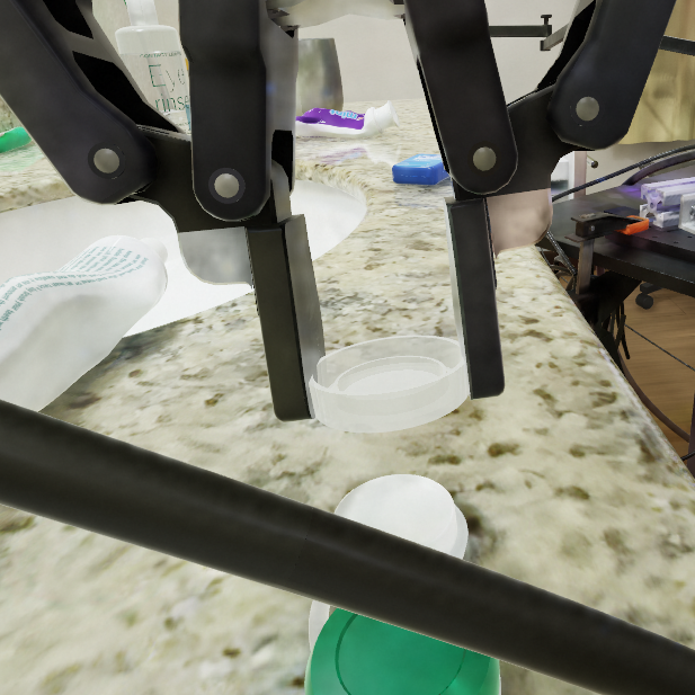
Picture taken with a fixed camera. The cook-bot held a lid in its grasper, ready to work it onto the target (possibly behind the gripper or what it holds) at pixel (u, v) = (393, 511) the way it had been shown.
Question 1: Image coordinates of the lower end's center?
(392, 395)
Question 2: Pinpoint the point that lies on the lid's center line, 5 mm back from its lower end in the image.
(390, 371)
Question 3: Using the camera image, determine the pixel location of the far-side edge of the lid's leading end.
(389, 367)
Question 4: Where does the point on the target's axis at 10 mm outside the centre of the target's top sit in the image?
(390, 474)
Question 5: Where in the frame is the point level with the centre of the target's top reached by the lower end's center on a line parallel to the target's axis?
(404, 517)
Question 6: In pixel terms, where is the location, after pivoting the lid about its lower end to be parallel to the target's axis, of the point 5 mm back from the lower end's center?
(390, 373)
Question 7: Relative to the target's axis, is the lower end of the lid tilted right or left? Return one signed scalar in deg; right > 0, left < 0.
+1
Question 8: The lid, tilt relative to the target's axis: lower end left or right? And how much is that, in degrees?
1° right
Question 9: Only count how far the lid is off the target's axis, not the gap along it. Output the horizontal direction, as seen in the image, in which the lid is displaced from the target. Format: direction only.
right
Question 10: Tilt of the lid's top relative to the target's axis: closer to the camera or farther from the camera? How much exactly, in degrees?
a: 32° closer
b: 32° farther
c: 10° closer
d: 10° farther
d
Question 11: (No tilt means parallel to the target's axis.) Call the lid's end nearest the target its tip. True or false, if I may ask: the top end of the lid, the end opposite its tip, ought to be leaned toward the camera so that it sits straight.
True
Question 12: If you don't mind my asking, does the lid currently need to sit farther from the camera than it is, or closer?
farther
